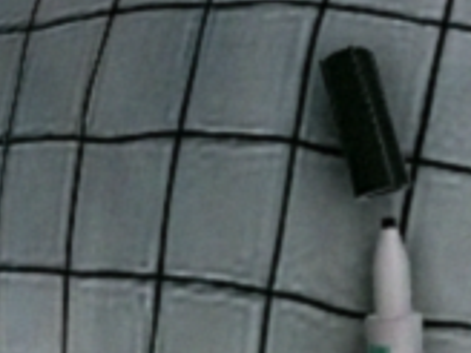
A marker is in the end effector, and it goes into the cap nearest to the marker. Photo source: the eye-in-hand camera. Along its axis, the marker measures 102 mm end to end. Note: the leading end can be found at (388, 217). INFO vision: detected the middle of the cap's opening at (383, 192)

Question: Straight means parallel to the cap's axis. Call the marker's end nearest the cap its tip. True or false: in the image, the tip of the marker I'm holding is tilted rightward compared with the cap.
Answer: True

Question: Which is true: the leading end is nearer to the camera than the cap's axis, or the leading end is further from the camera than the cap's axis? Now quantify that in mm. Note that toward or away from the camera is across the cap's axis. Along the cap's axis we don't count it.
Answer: Can't tell exactly from this view: probably between 3.0 mm nearer and 25.0 mm further. I'd look again from closer, or from another side.
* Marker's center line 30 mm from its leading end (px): (393, 324)
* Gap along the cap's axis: 7.0 mm
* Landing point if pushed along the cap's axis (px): (381, 193)
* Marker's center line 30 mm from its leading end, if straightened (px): (415, 321)
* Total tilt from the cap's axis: 11.7°
